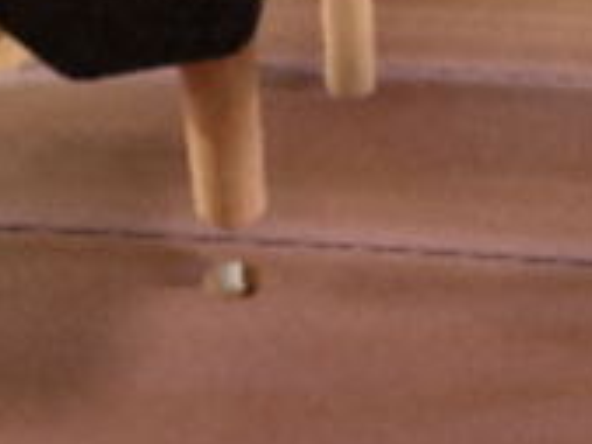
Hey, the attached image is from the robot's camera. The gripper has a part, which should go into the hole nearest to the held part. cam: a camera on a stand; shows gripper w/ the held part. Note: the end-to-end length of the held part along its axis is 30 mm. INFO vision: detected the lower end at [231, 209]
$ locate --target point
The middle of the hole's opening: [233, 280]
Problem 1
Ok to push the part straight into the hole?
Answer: No. Swing the part's back end 11 deg farther from the camera, pivoting on its lower end. Then push it straight in.
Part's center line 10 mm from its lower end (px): [222, 112]
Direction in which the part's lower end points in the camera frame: [0.08, 0.66, 0.75]
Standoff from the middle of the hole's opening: 7.4 mm
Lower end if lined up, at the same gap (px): [225, 207]
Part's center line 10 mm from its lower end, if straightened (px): [219, 99]
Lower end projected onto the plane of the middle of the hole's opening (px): [239, 283]
